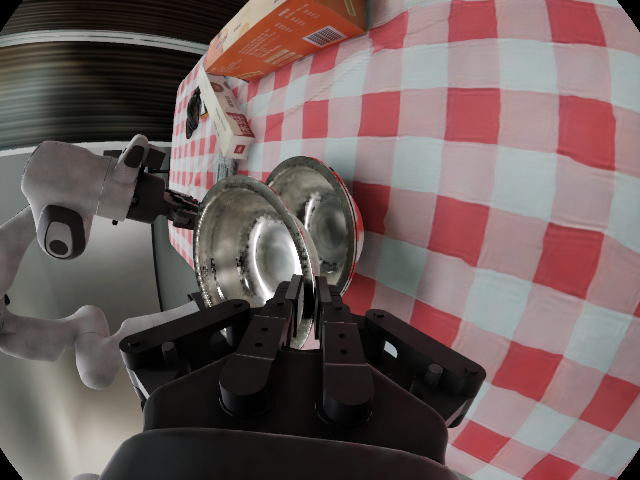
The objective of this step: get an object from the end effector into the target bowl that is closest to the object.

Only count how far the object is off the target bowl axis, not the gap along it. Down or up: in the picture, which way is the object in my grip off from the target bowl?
down
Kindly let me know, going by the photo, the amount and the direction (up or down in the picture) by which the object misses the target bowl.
Down, 20.9 mm
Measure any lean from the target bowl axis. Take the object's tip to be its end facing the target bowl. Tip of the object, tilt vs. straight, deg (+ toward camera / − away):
-11°
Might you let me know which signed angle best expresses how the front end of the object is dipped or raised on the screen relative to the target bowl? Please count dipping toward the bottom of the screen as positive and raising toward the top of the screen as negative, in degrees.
-3°
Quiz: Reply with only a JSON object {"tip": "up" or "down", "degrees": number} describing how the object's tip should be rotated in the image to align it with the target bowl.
{"tip": "down", "degrees": 3}
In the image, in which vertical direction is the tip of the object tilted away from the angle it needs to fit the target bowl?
Up
